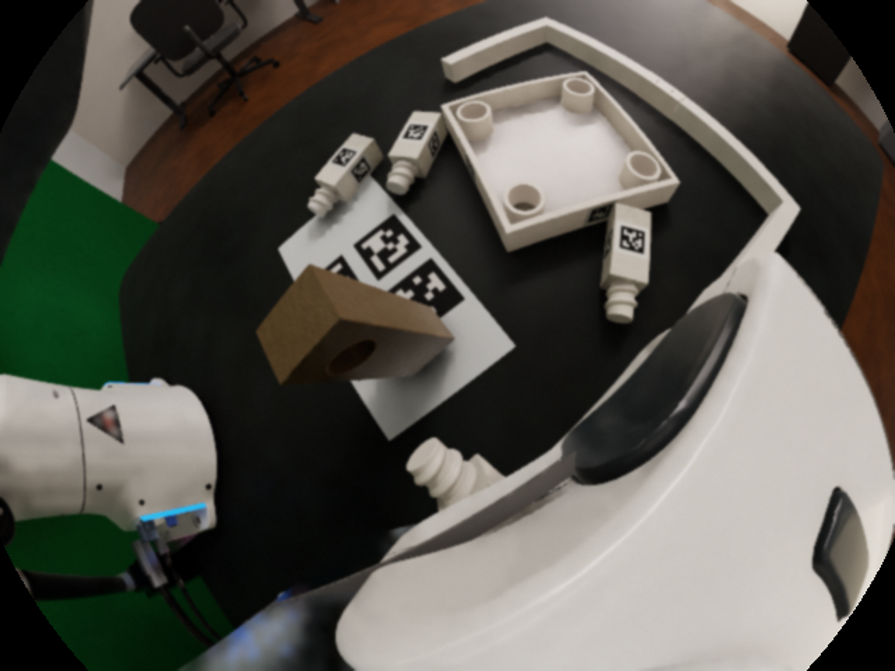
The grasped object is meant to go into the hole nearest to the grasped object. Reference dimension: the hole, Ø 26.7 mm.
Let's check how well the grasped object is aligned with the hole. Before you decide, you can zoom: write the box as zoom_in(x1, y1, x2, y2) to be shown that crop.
zoom_in(240, 240, 550, 550)
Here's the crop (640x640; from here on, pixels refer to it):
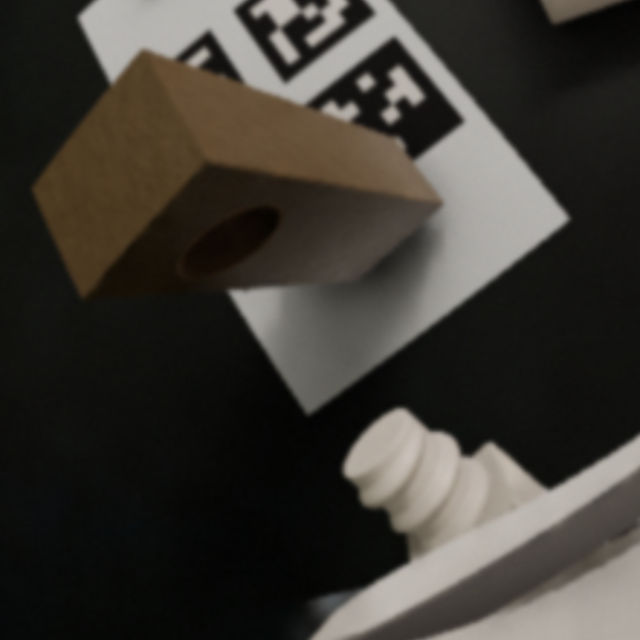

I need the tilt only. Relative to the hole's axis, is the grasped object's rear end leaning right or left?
right

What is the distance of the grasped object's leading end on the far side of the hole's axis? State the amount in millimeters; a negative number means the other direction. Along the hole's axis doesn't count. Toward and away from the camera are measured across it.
1

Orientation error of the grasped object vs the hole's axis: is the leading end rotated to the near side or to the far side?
near side

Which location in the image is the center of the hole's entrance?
(231, 243)

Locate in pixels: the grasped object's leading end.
(374, 442)

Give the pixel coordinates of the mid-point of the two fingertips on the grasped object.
(532, 562)

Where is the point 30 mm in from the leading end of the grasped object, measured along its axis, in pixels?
(467, 520)

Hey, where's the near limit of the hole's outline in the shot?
(218, 223)

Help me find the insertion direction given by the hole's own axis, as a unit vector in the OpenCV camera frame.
[-0.58, -0.76, 0.28]

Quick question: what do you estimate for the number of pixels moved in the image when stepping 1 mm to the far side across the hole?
1.6

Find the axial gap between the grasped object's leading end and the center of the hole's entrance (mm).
56 mm

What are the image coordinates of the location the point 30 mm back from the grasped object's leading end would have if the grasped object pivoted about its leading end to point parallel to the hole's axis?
(455, 552)

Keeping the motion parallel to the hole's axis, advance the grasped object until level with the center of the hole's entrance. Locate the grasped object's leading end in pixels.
(239, 240)

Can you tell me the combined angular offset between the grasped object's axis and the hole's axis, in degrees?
26 degrees
